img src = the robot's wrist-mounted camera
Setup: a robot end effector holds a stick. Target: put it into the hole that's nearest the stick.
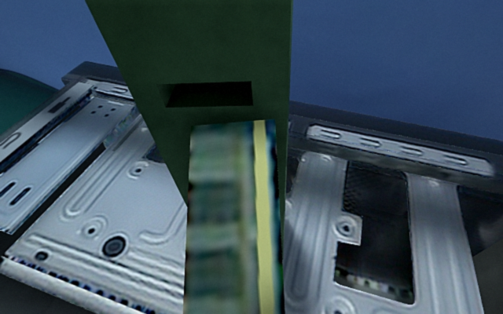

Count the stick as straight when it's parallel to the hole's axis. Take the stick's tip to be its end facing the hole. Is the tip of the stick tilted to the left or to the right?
The tip is tilted to the left.
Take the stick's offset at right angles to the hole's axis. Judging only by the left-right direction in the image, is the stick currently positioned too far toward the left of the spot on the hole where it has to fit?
No
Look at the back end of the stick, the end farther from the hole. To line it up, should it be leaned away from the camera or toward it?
Toward it
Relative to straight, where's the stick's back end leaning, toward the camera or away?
It's leaning away from the camera.
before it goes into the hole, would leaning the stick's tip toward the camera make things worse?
yes
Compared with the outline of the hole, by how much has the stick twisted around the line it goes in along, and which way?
Anticlockwise, 1.6°.
